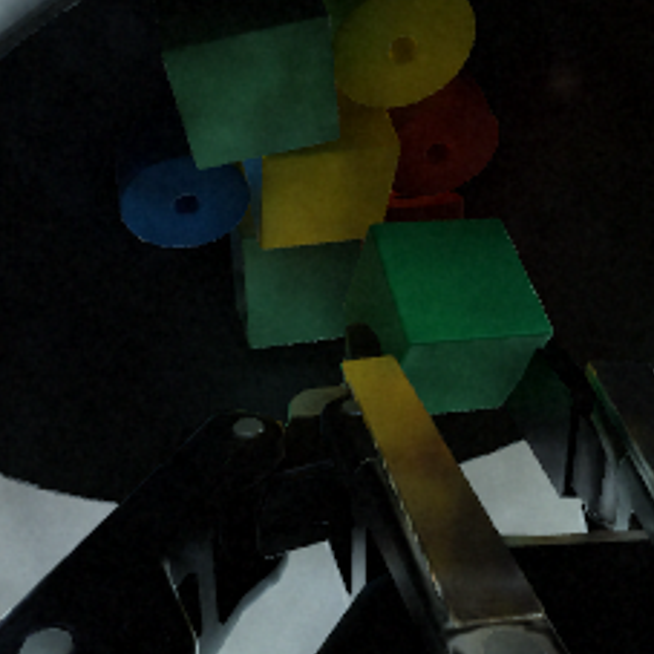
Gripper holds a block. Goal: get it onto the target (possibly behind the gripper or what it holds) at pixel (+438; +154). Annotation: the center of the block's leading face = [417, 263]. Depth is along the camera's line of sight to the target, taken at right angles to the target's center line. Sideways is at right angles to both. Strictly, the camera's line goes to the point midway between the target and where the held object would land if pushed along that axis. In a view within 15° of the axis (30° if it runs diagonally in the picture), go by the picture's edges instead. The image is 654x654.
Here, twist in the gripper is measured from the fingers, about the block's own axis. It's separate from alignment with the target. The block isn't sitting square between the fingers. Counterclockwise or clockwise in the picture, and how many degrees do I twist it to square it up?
Counterclockwise, 9°
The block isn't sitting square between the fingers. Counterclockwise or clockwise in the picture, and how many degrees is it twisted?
Clockwise, 9°
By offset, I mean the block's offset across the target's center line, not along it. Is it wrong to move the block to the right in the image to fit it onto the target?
No
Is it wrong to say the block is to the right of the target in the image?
Yes
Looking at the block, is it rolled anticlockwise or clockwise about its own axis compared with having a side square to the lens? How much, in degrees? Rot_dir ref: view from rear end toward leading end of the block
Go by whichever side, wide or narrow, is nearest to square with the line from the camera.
27° clockwise
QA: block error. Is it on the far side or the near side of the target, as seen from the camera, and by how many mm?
Far side, 3 mm
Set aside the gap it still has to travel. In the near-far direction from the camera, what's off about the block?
It's too far from the camera.
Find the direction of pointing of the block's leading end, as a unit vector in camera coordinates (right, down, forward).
[-0.18, -0.77, 0.61]
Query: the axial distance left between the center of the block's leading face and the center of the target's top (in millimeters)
27
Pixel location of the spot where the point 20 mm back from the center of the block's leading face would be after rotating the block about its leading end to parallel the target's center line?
[444, 334]
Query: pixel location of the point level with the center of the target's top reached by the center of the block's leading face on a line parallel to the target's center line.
[387, 182]
